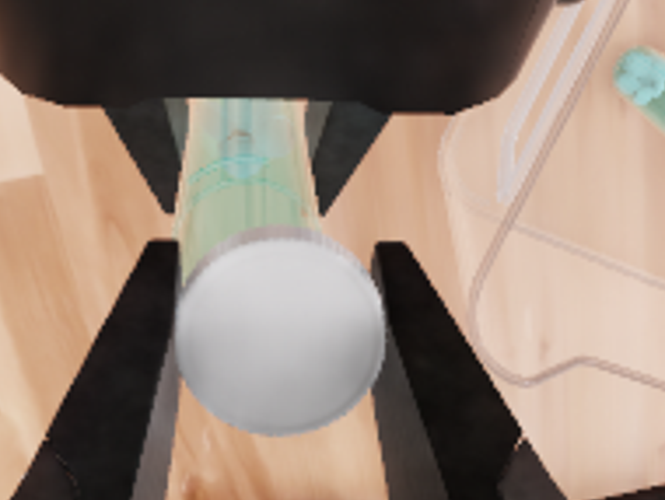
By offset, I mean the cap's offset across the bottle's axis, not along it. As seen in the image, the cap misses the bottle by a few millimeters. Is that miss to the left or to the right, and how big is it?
To the right, 3.7 mm

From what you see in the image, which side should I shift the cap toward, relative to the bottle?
The left

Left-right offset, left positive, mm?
-3.7 mm

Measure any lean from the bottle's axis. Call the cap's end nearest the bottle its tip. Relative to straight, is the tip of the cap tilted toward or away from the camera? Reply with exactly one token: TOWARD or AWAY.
AWAY

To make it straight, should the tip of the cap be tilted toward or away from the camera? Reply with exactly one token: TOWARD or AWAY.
TOWARD

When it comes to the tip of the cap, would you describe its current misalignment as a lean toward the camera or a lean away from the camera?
Away
